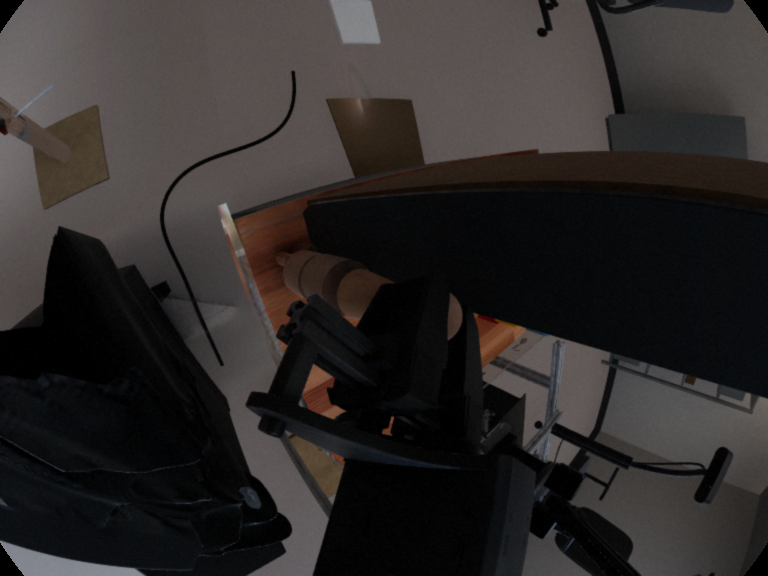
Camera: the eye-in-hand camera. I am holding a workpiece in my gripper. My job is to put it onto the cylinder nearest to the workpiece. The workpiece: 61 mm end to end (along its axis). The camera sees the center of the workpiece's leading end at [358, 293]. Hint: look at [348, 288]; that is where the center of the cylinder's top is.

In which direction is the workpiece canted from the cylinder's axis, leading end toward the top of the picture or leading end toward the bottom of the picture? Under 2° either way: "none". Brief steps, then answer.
Leading end at [358, 293]
50 mm back along its center line: [433, 315]
If it were straight, that would be at [427, 322]
The difference has a component of 8.3 px toward the top of the picture
At about 2.75 px/mm, that's 8.3 / 2.75 = 3.0 mm
Its tail end leans asin(3.0 / 50) = 3° that way, so its leading end points toward the bottom of the picture
Answer: down

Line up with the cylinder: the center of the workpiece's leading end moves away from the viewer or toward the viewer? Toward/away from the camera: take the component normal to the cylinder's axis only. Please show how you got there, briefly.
Leading end at [358, 293], cylinder at [348, 288]
Gap along the axis ≈ 6.8 mm
Pushed straight on, it lands at [351, 291]
Its miss has a component of 4.2 px away from the viewer
Scale that way ≈ 1.71 px/mm
Offset = 4.2 / 1.71 = 2.5 mm
Answer: toward

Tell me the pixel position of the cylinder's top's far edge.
[370, 297]

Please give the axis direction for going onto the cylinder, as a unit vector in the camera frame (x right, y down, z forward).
[-0.56, -0.19, 0.81]

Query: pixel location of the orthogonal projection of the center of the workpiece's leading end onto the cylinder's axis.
[354, 291]
